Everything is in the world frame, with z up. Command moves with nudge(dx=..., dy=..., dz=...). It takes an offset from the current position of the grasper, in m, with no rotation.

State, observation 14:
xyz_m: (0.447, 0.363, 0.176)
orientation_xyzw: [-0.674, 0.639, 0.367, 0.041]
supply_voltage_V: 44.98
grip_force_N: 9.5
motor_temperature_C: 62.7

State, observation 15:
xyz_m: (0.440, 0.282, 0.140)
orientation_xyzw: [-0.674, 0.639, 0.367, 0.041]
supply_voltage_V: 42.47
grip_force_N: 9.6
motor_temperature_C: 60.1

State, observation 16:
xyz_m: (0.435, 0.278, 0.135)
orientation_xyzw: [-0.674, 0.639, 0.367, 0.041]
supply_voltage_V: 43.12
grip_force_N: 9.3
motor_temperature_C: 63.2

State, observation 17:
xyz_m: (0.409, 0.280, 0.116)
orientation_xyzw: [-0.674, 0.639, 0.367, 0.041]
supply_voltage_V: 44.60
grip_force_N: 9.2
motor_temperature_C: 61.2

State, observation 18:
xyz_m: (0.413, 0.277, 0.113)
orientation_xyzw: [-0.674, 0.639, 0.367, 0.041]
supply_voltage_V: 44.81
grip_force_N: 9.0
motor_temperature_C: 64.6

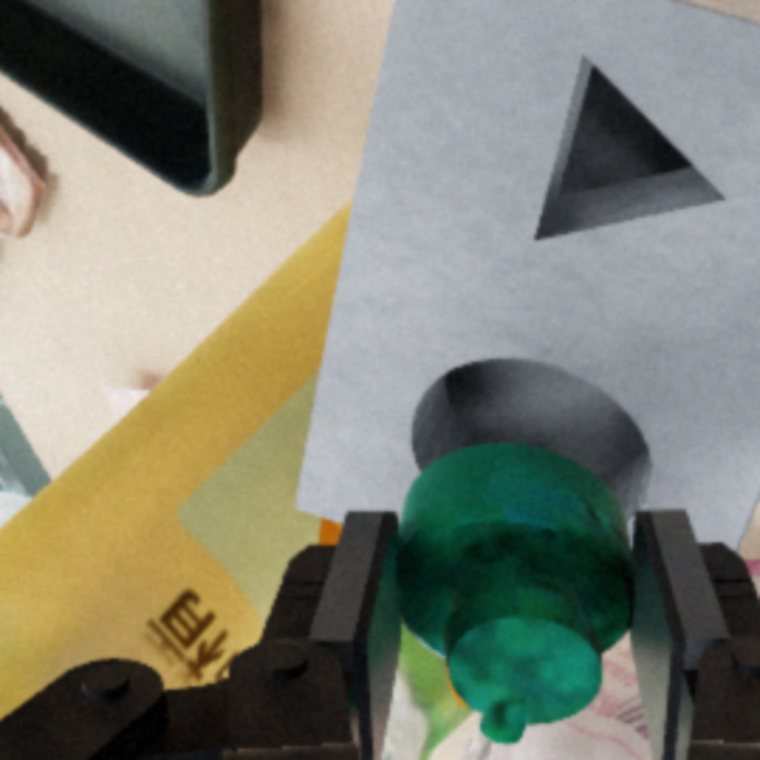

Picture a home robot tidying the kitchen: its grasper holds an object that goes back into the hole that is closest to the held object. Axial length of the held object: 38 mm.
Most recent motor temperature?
64.6 C

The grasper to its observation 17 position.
nudge(dx=-0.004, dy=0.003, dz=0.003)

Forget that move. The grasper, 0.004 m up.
nudge(dx=0.000, dy=0.000, dz=0.004)
